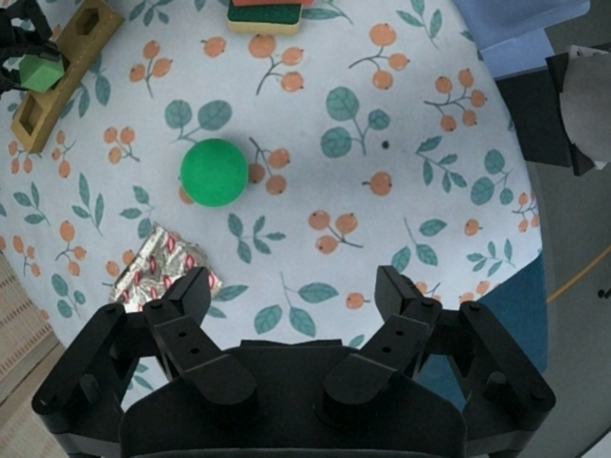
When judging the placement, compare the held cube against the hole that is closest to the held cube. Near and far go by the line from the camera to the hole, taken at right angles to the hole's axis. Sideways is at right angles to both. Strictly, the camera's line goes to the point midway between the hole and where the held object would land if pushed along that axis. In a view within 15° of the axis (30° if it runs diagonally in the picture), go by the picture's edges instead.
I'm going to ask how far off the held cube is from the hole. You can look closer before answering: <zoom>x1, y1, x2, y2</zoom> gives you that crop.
<zoom>0, 20, 100, 120</zoom>
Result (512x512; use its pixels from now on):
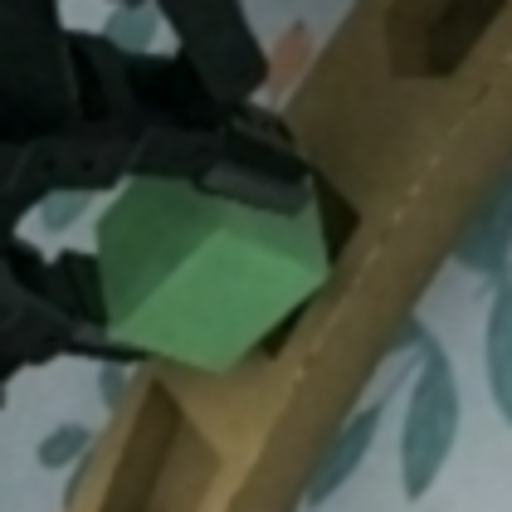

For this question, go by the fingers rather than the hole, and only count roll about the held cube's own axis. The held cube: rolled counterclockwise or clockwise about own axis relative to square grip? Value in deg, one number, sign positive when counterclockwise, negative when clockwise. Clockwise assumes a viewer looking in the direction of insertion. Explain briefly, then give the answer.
Across its leading end, its midline runs from [210, 315] to [321, 214]
Square in the fingers, that would run from [212, 323] to [318, 206]
So it's rolled about 8° clockwise
=> -8

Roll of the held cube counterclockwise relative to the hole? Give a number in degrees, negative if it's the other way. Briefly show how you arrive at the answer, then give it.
Across its leading end, its midline runs from [210, 315] to [321, 214]
Matched to the hole, that would run from [217, 334] to [313, 196]
So it's rolled about 21° clockwise
=> -21

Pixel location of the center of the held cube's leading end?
[264, 265]

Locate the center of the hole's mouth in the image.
[280, 249]

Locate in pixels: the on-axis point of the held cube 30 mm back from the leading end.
[178, 227]

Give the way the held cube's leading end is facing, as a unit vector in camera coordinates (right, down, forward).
[-0.05, -0.14, 0.99]

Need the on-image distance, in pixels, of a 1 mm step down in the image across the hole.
4.4

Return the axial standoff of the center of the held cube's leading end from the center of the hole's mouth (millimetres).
4.7 mm

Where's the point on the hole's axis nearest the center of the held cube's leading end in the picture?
[267, 246]

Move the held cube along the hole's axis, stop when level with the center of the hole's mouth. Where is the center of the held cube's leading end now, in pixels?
[277, 268]

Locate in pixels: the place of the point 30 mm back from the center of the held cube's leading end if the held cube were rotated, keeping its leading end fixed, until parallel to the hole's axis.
[174, 246]
